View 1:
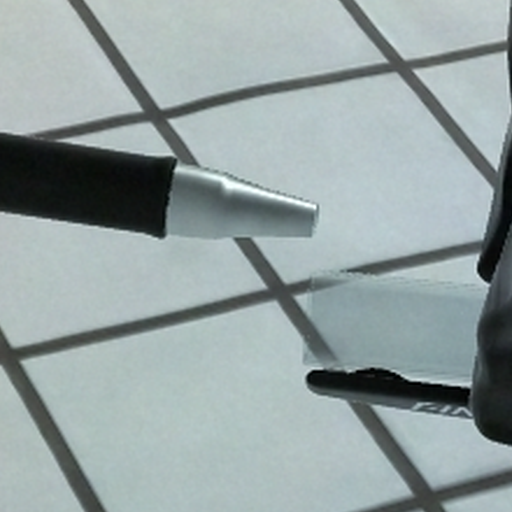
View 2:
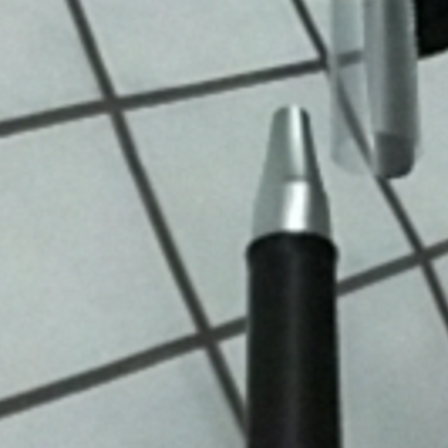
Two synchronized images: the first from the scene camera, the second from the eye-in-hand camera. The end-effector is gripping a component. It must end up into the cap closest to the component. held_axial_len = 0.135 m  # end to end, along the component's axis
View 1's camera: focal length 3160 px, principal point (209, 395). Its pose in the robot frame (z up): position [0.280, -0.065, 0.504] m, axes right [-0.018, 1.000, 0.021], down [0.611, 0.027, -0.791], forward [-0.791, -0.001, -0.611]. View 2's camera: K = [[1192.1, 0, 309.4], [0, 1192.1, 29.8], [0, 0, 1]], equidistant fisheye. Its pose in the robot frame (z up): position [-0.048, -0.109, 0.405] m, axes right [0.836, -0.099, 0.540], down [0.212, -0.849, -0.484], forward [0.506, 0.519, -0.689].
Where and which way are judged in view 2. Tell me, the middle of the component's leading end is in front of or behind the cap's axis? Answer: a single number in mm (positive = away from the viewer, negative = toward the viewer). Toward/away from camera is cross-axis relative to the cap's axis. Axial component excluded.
-10
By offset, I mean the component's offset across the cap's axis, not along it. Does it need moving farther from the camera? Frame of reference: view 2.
Yes.
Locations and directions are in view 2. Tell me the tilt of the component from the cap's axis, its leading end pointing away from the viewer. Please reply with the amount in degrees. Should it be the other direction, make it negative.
3
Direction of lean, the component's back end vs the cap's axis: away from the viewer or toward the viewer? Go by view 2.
toward
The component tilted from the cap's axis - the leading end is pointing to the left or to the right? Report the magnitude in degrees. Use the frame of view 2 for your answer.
0 deg
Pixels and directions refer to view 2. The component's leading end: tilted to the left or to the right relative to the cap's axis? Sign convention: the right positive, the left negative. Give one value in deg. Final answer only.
0
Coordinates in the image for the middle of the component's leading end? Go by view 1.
(317, 221)
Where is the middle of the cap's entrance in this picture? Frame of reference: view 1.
(308, 317)
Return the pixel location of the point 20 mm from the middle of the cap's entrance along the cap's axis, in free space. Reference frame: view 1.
(111, 298)
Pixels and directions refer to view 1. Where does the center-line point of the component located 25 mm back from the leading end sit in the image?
(79, 184)
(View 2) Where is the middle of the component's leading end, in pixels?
(290, 113)
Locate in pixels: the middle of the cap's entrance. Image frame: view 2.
(377, 155)
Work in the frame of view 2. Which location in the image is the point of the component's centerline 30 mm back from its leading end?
(293, 400)
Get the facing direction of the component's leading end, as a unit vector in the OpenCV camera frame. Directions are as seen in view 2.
[-0.02, -0.78, 0.62]
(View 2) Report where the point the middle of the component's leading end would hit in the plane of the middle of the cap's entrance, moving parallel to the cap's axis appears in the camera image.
(290, 109)
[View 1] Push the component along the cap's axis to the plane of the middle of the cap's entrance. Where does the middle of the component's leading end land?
(321, 221)
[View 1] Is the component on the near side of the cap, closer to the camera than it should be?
No
